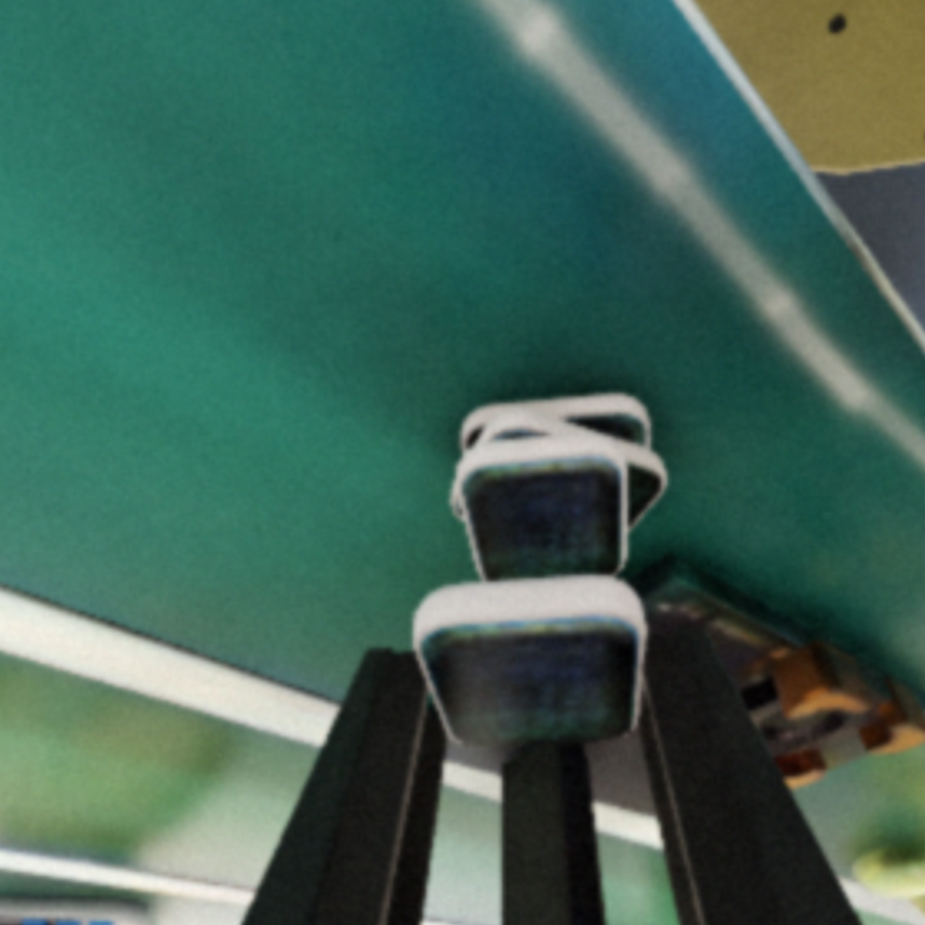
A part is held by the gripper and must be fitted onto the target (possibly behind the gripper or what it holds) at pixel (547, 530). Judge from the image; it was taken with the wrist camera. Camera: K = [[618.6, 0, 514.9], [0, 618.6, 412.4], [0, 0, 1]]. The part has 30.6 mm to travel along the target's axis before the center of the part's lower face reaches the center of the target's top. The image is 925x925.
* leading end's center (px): (533, 636)
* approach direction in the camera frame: [-0.03, -0.65, 0.76]
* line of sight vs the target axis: 52°
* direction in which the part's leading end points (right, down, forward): [-0.02, -0.65, 0.76]
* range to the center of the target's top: 14.6 cm
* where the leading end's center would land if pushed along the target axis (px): (526, 510)
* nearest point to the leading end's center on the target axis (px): (557, 655)

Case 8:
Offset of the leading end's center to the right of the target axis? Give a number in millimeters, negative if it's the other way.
-4.4

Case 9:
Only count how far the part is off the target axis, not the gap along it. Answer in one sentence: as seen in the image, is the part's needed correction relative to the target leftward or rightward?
Its needed correction is rightward.

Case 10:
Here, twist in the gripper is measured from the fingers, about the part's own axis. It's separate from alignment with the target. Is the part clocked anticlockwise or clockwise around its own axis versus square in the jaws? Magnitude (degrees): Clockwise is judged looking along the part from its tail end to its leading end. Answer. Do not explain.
0°

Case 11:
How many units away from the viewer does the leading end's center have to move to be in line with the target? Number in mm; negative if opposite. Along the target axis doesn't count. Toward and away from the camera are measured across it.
7.7

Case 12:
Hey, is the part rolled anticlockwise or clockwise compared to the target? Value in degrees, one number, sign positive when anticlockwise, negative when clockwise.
-1

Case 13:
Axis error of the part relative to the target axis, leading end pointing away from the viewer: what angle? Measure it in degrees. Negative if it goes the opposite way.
1
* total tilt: 1°
